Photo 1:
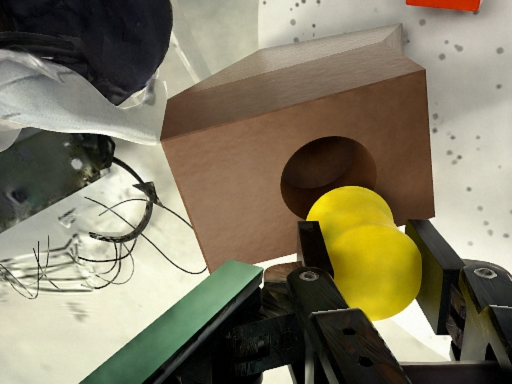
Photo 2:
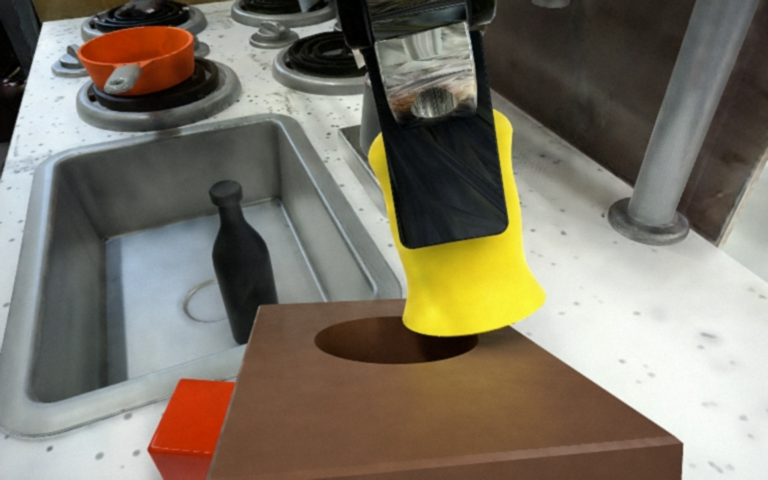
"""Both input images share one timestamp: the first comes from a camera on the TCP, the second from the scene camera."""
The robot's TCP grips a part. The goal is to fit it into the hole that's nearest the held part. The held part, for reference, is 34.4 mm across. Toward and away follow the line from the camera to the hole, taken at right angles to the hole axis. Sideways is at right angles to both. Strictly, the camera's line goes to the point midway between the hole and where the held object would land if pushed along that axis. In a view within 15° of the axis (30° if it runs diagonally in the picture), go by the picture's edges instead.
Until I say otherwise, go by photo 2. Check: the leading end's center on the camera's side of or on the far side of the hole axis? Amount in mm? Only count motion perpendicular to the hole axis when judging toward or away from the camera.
far side, 8.5 mm
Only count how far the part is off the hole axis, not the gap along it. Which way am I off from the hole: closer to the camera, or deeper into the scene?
Deeper into the scene.
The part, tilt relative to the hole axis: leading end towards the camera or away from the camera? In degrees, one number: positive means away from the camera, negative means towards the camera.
7
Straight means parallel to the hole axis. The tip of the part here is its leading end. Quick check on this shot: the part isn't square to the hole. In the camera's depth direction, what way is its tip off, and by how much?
Away from the camera, 7°
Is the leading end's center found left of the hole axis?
no
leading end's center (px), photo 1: (349, 227)
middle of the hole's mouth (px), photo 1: (328, 181)
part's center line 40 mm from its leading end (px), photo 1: (370, 274)
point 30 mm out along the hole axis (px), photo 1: (350, 224)
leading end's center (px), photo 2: (472, 306)
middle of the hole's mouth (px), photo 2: (396, 336)
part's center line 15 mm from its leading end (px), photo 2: (460, 247)
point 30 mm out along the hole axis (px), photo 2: (395, 205)
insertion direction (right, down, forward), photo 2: [0.01, 0.99, 0.11]
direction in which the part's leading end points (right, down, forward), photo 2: [0.23, 0.95, 0.20]
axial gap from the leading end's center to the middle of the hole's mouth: 5.2 mm
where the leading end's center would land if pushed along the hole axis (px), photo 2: (472, 327)
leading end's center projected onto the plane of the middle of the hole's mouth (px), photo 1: (345, 220)
